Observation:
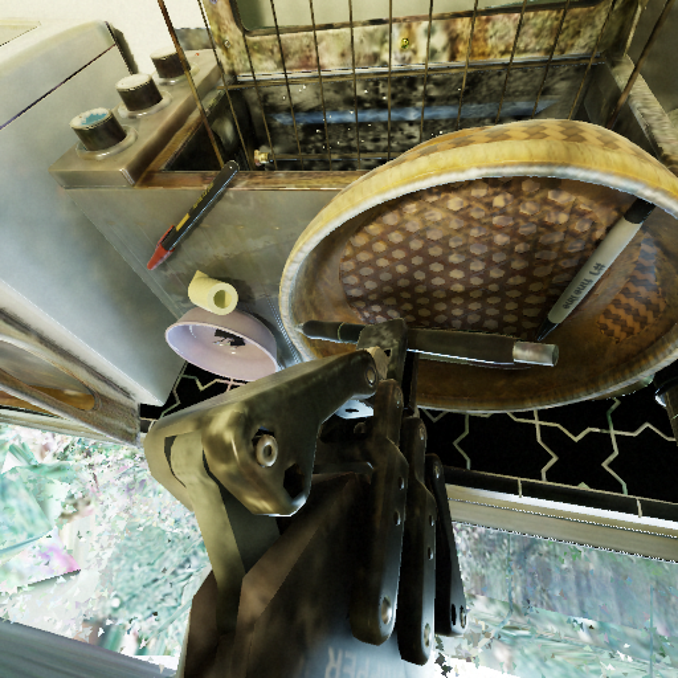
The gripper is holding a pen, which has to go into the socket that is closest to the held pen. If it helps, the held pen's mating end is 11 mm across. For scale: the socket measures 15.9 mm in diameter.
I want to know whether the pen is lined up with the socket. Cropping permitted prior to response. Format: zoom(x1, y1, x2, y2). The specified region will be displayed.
zoom(190, 210, 390, 410)
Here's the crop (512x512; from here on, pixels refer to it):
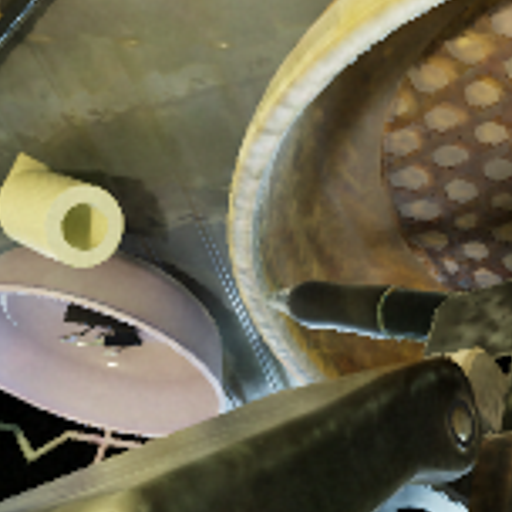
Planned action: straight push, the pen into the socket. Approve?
Not yet. Tilt the pen's tail end 9° toward the bottom of the picture and 6° away from the viewer, pivoting on its leading end. Then guide it straight in.
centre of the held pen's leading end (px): (265, 298)
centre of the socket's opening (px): (85, 226)
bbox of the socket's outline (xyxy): [61, 202, 107, 250]
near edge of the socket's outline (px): (63, 218)
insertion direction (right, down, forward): [-0.69, -0.25, 0.68]
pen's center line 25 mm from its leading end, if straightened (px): (331, 323)
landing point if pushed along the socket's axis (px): (84, 227)
